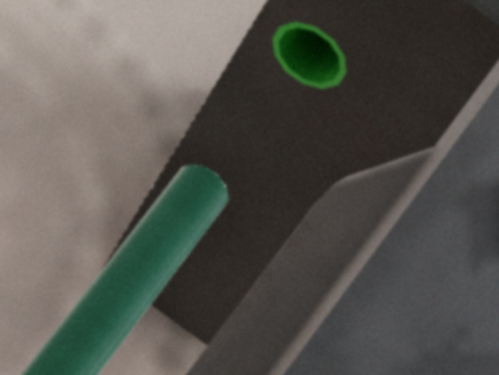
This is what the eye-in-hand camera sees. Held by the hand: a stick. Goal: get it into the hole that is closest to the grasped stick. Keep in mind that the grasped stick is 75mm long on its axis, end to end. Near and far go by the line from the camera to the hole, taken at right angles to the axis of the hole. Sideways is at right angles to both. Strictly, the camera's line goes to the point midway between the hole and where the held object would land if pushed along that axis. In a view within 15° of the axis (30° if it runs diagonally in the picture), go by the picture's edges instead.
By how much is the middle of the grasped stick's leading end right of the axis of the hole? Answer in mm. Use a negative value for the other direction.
-0.4

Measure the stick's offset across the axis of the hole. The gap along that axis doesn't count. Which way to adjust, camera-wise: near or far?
Near.

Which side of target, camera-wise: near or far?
Far.
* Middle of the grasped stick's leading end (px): [205, 184]
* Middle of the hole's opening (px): [309, 55]
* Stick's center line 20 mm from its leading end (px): [86, 339]
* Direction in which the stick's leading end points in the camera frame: [0.52, -0.63, 0.58]
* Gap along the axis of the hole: 16.9 mm
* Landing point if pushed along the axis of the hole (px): [294, 66]
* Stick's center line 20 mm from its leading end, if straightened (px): [87, 338]
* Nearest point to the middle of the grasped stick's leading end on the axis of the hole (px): [219, 173]
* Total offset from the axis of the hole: 2.4 mm
